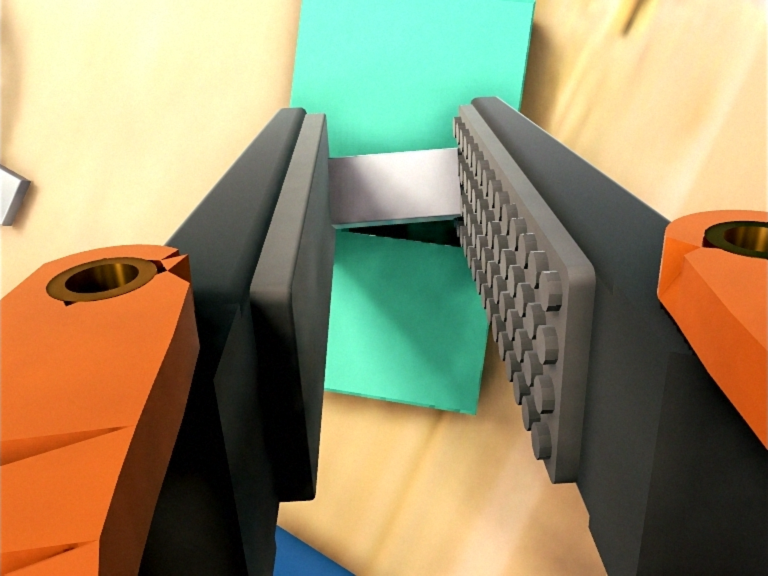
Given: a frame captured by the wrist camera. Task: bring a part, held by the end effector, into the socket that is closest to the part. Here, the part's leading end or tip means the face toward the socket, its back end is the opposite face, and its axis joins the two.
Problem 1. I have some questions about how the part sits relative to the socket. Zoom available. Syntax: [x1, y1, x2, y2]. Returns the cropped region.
[270, 50, 550, 330]
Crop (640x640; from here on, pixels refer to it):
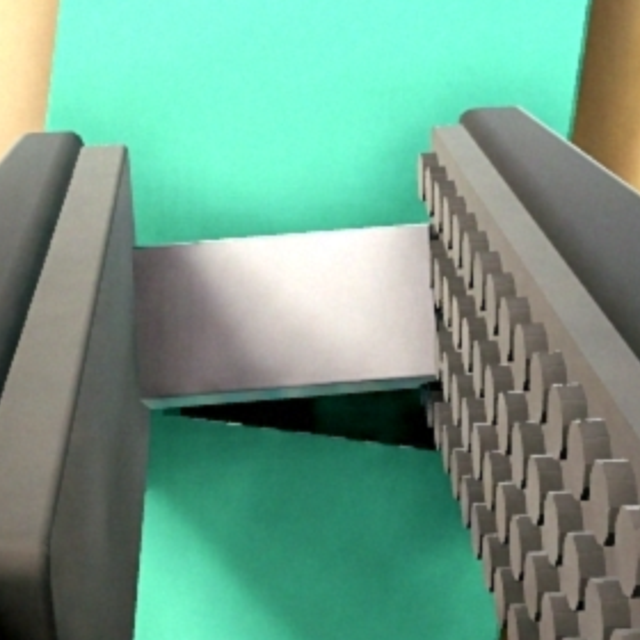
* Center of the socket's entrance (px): (307, 361)
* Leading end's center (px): (278, 329)
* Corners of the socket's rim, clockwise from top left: (180, 272), (456, 306), (435, 451), (162, 415)
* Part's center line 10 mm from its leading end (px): (282, 314)
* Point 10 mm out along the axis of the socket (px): (291, 355)
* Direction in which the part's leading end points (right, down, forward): [-0.02, -0.04, 1.00]
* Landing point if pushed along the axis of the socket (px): (285, 332)

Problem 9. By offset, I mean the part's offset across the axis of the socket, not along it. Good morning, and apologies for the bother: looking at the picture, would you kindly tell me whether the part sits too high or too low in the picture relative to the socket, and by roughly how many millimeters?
Too high, by 2.2 mm

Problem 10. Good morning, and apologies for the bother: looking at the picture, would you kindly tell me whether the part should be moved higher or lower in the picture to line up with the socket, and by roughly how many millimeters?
Lower, by 2.2 mm

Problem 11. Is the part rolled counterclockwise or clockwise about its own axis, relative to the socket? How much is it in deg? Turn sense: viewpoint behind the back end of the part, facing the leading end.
Counterclockwise, 12.2 degrees

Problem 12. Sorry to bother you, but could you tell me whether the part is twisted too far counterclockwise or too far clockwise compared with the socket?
Counterclockwise

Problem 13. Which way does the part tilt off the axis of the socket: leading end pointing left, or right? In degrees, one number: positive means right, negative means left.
-8.8

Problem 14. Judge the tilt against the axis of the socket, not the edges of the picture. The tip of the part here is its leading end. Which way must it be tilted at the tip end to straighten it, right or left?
right

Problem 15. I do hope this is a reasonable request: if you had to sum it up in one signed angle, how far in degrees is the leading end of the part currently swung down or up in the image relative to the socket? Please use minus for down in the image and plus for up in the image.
-1.9°

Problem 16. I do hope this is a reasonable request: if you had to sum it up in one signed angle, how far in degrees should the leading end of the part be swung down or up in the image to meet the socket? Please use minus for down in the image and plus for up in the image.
+1.9°

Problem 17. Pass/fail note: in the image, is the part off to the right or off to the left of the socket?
Off to the left

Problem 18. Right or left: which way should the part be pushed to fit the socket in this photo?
It should be pushed to the right.

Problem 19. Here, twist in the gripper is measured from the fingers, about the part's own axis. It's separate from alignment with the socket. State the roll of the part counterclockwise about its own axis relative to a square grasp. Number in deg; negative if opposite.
1.4
